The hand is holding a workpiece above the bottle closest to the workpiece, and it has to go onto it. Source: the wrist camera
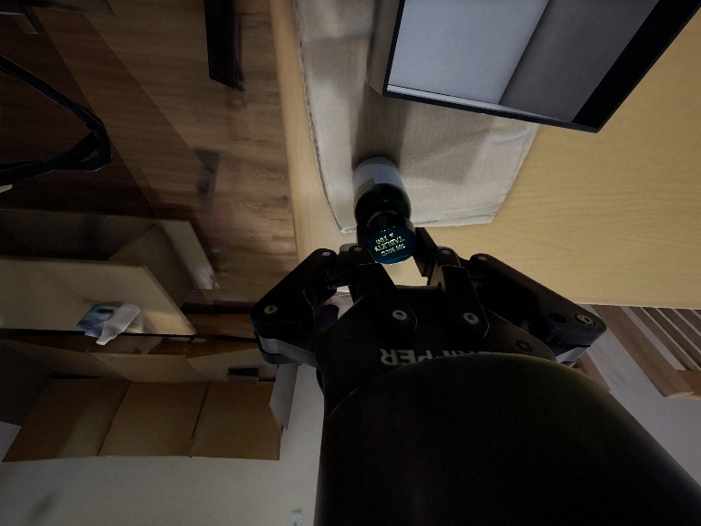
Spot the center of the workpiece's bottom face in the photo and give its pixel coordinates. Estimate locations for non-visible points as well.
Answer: [389, 235]

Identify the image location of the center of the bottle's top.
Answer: [386, 230]

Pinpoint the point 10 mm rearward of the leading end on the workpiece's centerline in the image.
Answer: [390, 244]

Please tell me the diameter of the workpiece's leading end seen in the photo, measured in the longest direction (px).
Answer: 52

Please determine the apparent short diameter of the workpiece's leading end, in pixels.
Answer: 38

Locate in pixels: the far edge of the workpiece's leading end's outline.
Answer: [393, 252]

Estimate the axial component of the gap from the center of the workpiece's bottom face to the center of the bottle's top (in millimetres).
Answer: 3

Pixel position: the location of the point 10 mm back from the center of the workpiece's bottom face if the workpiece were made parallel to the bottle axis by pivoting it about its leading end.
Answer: [391, 243]

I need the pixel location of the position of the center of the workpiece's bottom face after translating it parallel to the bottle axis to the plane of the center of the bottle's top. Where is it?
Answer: [388, 233]

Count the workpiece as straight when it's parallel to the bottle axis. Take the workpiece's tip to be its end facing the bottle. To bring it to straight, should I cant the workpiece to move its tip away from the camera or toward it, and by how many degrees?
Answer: Tip away from the camera, 4.9°

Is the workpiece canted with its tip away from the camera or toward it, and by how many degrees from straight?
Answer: Tip toward the camera, 4.9°

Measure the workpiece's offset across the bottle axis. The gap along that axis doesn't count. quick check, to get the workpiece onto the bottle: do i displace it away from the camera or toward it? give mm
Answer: toward the camera, 3 mm

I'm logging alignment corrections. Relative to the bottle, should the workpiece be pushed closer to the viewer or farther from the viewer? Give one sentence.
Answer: It should be pushed closer to the viewer.
